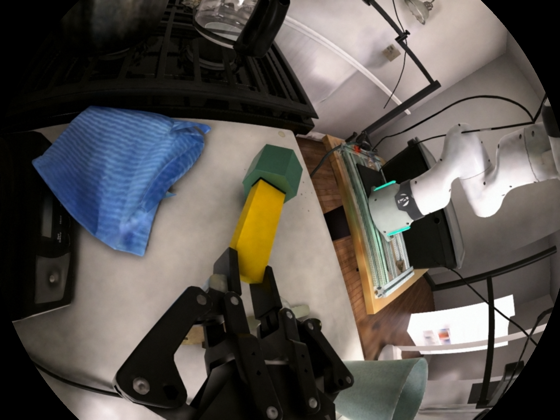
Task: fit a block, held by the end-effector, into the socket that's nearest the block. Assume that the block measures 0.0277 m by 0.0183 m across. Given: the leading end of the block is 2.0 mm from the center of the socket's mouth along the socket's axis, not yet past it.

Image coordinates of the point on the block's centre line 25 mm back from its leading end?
[261, 213]
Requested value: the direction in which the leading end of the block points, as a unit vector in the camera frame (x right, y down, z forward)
[0.21, -0.80, 0.56]
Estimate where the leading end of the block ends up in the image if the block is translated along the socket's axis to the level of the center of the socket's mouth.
[268, 189]
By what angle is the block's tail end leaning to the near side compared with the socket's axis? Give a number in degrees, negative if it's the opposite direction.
+2.4
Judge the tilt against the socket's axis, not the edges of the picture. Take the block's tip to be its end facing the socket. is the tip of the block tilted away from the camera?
yes
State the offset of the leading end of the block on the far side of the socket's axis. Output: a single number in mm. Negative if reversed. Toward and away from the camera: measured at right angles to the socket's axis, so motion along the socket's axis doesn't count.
-0.2
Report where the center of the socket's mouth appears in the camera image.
[268, 189]
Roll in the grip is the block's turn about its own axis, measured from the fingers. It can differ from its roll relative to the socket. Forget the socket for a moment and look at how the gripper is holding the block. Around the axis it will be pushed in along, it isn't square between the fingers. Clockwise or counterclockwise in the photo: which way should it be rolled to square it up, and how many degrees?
clockwise, 7.7 degrees
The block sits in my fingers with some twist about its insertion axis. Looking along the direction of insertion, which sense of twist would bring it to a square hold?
Clockwise
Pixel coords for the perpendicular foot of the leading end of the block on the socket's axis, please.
[267, 191]
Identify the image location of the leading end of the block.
[268, 191]
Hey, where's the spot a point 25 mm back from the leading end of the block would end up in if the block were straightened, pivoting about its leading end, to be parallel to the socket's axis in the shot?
[260, 213]
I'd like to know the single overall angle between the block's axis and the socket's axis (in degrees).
2.7
